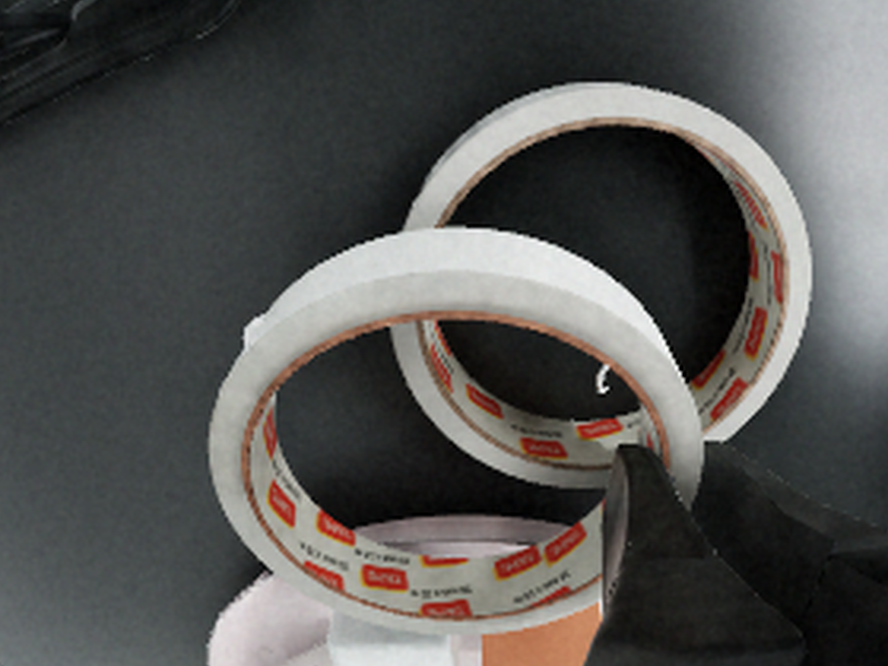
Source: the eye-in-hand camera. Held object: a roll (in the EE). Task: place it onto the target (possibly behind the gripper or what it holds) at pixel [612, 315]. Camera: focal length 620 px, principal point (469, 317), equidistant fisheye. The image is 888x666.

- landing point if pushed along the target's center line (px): (458, 415)
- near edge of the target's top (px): (583, 86)
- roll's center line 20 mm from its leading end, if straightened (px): (453, 505)
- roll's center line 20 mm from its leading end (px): (455, 510)
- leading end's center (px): (456, 440)
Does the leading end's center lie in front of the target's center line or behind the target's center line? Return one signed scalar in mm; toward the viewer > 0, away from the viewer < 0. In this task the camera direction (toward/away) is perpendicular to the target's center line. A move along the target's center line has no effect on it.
-18
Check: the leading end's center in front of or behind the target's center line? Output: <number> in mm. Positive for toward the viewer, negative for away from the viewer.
-18
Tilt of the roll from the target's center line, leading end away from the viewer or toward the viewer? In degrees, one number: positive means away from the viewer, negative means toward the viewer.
-4
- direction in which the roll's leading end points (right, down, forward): [-0.01, -0.47, 0.88]
